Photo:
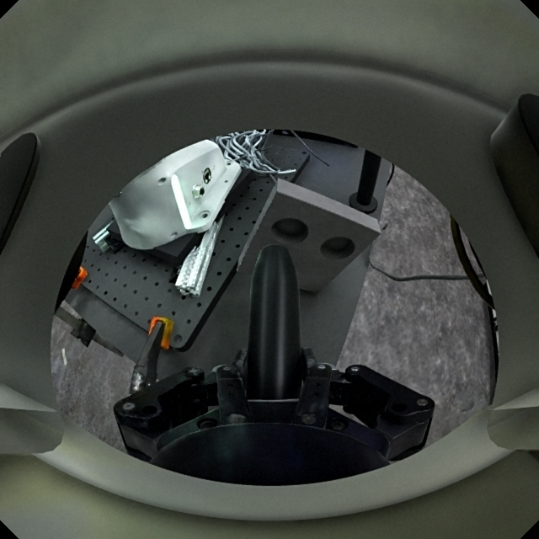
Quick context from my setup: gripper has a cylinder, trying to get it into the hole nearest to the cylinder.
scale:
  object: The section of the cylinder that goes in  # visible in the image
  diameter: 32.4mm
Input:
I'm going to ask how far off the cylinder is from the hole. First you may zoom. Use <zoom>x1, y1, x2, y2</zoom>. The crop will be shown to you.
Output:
<zoom>180, 180, 380, 380</zoom>
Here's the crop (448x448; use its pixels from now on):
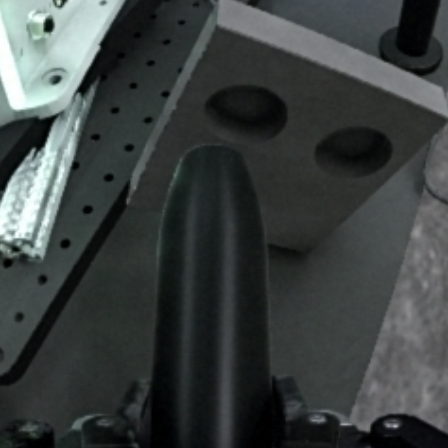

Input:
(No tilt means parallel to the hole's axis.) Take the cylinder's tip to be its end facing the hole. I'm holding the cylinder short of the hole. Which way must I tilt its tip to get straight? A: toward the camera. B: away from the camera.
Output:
B

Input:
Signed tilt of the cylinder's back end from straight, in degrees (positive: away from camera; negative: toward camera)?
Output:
+6°

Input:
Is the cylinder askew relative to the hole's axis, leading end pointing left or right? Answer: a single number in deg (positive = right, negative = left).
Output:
-4

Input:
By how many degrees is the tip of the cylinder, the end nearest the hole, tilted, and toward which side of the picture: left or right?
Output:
4° to the left

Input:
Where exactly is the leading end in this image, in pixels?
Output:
[212, 160]

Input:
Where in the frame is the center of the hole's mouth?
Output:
[245, 116]

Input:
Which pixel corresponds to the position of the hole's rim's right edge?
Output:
[287, 118]

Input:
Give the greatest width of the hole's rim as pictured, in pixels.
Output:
85

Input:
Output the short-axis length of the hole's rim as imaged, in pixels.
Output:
59

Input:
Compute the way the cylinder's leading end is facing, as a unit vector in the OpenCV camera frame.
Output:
[0.01, -0.87, 0.49]

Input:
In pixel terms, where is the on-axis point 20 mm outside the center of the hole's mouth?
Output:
[243, 152]

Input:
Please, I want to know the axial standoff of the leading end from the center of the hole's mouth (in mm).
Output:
25.3

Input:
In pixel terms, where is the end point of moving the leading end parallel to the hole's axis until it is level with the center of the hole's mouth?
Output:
[216, 113]

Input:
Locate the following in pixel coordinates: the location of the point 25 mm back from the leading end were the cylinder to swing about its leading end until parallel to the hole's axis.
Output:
[208, 213]
